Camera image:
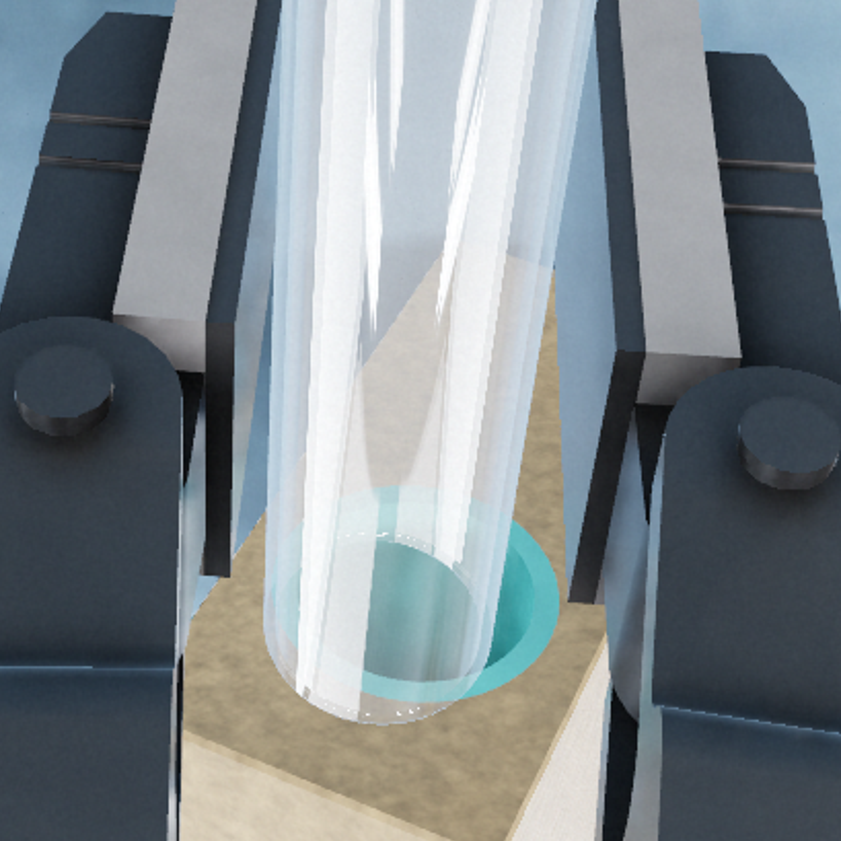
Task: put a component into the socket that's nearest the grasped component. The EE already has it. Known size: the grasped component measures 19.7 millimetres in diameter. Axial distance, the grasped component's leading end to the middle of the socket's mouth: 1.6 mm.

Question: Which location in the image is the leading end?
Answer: (377, 626)

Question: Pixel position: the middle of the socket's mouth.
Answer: (415, 588)

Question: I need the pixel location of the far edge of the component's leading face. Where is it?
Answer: (386, 534)

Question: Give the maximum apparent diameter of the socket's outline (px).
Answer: 239 px

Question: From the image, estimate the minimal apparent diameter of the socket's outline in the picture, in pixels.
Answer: 178 px

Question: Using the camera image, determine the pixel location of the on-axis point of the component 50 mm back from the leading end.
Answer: (416, 224)

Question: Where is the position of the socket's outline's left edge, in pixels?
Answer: (296, 576)

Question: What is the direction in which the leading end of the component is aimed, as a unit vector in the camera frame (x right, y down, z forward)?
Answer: [-0.01, 0.69, 0.72]

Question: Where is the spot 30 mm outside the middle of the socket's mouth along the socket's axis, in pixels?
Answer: (439, 335)

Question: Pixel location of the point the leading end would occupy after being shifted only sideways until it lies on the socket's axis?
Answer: (416, 575)

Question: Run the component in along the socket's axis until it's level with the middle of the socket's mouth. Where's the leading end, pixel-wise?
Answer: (376, 639)

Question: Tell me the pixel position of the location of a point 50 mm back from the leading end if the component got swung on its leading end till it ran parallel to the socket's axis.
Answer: (415, 164)

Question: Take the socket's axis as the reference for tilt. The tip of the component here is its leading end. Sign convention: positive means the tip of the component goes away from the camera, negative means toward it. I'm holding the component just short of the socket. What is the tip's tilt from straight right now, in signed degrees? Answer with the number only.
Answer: 7

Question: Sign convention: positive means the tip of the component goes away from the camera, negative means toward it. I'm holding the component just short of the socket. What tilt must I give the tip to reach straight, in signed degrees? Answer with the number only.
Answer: -7

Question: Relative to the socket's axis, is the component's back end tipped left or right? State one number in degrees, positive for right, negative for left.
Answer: 1

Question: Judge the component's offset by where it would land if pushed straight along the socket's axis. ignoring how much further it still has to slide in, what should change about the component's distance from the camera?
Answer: make it farther

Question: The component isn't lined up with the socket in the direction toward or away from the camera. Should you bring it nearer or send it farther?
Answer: Farther
